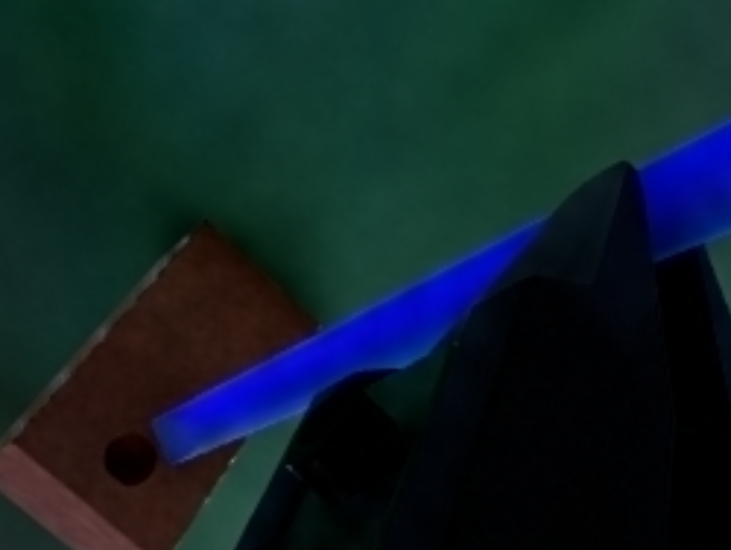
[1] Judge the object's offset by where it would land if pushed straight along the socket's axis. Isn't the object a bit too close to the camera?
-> No
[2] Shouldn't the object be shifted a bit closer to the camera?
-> Yes
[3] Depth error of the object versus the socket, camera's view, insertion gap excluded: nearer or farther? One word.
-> farther
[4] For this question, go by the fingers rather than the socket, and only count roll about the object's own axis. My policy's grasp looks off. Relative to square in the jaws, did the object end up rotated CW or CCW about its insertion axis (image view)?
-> CW
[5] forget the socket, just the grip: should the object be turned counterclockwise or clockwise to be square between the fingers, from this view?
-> counterclockwise
